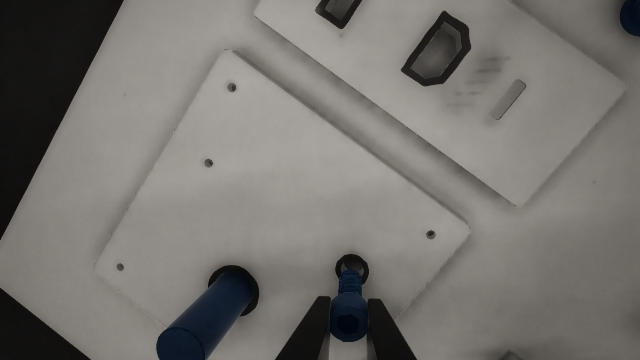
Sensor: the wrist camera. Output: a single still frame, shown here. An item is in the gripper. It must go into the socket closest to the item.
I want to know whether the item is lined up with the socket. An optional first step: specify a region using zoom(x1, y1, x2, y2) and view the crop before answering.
zoom(290, 240, 390, 340)
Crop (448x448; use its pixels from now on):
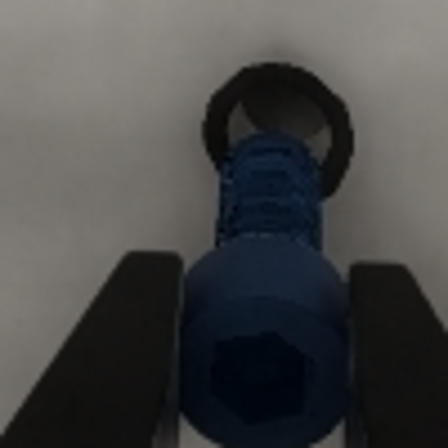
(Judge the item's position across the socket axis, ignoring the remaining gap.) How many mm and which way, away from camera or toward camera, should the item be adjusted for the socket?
2.1 mm toward the camera.
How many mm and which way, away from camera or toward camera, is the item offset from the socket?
2.1 mm away from the camera.
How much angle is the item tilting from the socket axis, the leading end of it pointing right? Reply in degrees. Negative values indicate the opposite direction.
-5
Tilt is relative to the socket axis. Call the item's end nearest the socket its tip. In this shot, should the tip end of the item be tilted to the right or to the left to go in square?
It should be tilted to the right.
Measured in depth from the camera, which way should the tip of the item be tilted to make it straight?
Away from the camera
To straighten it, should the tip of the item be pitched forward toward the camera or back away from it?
The tip should be pitched back away from the camera.
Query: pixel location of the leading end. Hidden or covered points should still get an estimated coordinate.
(270, 172)
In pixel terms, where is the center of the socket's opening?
(278, 137)
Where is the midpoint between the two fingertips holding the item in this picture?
(248, 308)
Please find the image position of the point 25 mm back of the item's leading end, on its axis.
(261, 349)
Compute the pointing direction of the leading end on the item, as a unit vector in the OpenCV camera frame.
[0.10, -0.25, 0.96]
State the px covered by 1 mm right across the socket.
12.0
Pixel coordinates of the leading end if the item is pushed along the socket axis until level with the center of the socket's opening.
(273, 160)
